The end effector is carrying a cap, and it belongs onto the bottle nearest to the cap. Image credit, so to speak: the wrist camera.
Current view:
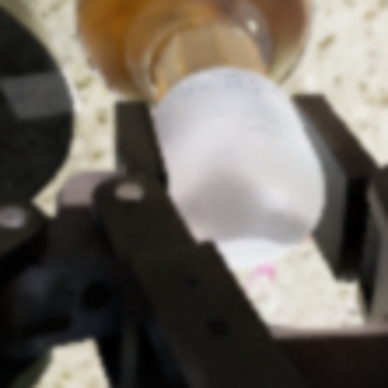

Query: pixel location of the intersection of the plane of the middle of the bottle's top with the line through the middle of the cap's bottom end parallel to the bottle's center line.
[219, 119]
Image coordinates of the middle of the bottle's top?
[218, 118]
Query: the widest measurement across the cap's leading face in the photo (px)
150
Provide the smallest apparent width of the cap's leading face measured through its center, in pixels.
134
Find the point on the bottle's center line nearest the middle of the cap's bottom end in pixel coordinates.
[222, 135]
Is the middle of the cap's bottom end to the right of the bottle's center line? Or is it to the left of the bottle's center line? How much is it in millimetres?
0.2 mm right
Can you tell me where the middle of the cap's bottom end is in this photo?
[223, 137]
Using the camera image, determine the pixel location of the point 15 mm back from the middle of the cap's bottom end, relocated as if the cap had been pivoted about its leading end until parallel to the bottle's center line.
[230, 178]
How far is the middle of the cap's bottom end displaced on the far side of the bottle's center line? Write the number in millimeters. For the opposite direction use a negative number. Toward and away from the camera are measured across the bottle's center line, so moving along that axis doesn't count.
0.4
